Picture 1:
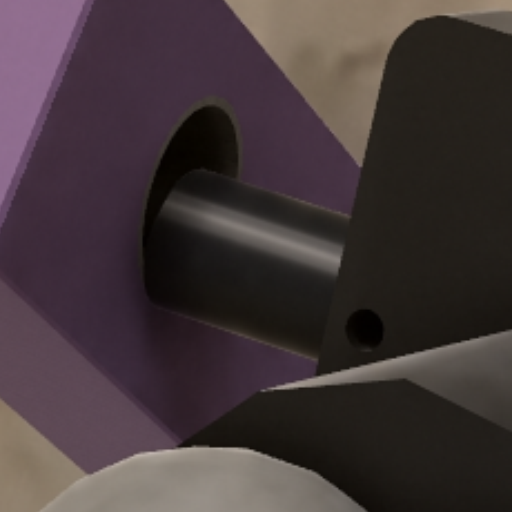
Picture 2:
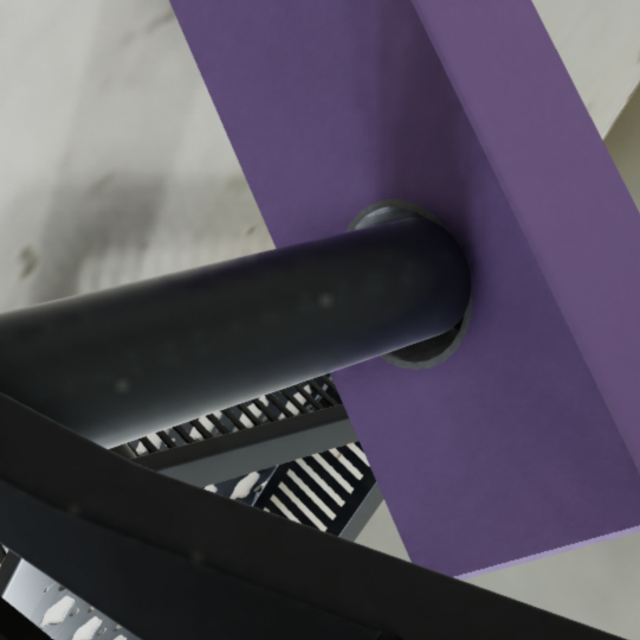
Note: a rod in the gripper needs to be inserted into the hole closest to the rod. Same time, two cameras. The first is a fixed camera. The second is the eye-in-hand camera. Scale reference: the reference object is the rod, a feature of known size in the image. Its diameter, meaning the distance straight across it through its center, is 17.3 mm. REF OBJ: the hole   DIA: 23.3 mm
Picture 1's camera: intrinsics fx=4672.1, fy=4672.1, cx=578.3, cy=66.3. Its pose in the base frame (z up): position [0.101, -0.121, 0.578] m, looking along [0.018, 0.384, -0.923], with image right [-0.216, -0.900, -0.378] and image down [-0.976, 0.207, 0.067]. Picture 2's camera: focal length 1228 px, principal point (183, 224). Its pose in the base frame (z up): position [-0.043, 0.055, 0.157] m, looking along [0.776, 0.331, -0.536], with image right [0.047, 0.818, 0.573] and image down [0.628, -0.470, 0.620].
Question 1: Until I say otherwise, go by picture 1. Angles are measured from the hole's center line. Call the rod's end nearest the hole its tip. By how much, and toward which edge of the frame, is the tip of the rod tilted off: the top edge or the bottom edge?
2.7° toward the top edge

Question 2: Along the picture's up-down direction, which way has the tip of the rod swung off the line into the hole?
Upward

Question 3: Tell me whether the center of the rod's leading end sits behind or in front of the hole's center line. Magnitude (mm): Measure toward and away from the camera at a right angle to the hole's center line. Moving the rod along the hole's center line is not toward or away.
in front, 2 mm

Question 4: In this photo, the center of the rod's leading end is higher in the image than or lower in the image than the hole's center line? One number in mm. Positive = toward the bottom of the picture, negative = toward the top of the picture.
+5

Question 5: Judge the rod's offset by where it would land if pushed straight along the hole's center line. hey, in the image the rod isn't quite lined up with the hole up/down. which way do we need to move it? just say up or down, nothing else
up

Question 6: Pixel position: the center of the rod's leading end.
(181, 238)

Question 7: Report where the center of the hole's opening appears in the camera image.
(191, 200)

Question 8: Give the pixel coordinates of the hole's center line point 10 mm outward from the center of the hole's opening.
(265, 220)

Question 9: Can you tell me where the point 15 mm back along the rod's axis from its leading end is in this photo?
(290, 274)

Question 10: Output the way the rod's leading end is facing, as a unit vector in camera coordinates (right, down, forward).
[-0.89, -0.27, 0.37]

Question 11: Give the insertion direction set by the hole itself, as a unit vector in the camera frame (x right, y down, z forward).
[-0.91, -0.23, 0.36]

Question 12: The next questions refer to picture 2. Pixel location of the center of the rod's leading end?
(421, 276)

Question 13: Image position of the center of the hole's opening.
(401, 284)

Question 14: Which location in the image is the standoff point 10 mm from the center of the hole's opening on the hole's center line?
(355, 298)

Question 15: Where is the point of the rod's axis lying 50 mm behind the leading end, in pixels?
(164, 350)

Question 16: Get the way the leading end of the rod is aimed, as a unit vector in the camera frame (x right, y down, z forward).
[0.73, -0.14, 0.67]

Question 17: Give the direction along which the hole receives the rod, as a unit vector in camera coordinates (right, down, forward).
[0.76, -0.16, 0.63]

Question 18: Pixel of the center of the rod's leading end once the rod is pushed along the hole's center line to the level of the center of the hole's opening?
(425, 275)

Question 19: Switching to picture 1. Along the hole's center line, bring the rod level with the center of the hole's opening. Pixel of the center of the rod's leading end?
(174, 236)

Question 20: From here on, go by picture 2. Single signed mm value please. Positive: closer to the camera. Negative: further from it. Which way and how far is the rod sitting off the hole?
5
